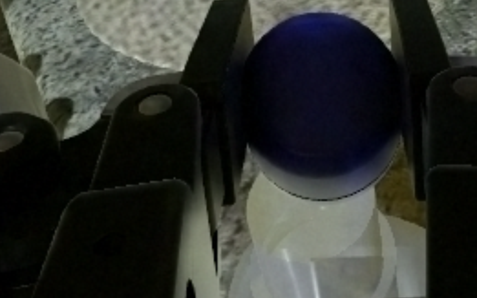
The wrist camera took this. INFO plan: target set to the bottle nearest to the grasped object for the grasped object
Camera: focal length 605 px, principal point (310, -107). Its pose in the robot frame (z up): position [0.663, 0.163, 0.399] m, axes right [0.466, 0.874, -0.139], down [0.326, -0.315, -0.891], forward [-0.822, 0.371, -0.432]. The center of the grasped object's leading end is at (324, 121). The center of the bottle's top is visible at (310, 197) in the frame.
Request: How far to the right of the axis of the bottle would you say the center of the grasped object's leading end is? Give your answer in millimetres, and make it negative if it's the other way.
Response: 5.7

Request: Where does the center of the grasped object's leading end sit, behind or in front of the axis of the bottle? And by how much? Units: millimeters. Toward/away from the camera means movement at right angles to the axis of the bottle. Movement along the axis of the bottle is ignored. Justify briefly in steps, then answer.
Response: Bottom at (324, 121), bottle at (310, 197)
Gap along the axis ≈ 13.0 mm
Pushed straight on, it lands at (332, 166)
Its miss has a component of 25.8 px away from the viewer
Scale that way ≈ 4.17 px/mm
Offset = 25.8 / 4.17 = 6.2 mm
Answer: behind, 6.2 mm

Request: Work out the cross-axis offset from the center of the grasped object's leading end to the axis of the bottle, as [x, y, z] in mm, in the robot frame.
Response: [3.9, -7.5, 0.0]

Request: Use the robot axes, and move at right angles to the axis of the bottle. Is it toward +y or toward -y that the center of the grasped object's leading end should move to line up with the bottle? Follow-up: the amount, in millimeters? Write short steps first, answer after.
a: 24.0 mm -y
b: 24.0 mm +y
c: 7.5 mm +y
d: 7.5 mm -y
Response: Move to the right ≈ -5.7 mm, along [0.34, 0.94, 0.00]
Move away from the viewer ≈ -6.2 mm, along [-0.94, 0.34, 0.00]
y: -5.7 × 0.94 + -6.2 × 0.34 = -7.5 mm
Answer: d

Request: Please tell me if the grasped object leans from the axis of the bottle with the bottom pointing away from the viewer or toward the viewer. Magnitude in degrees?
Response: away, 25 deg

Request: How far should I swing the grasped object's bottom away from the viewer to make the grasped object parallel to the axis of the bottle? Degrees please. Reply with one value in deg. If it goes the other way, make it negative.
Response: -25

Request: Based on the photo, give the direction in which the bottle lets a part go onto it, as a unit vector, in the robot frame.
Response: [0.00, 0.00, -1.00]

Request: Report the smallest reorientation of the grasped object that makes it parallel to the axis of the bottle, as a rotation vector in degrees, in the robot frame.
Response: [-9, -23, 0]

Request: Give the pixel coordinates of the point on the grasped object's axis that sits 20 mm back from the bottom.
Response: (317, 81)

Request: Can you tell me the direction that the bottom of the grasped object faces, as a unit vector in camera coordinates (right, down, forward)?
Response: [0.08, 0.64, 0.77]

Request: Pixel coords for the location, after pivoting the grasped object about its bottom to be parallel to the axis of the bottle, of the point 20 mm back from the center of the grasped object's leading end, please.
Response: (310, 43)

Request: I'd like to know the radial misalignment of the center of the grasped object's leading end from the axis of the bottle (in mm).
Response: 8.4 mm
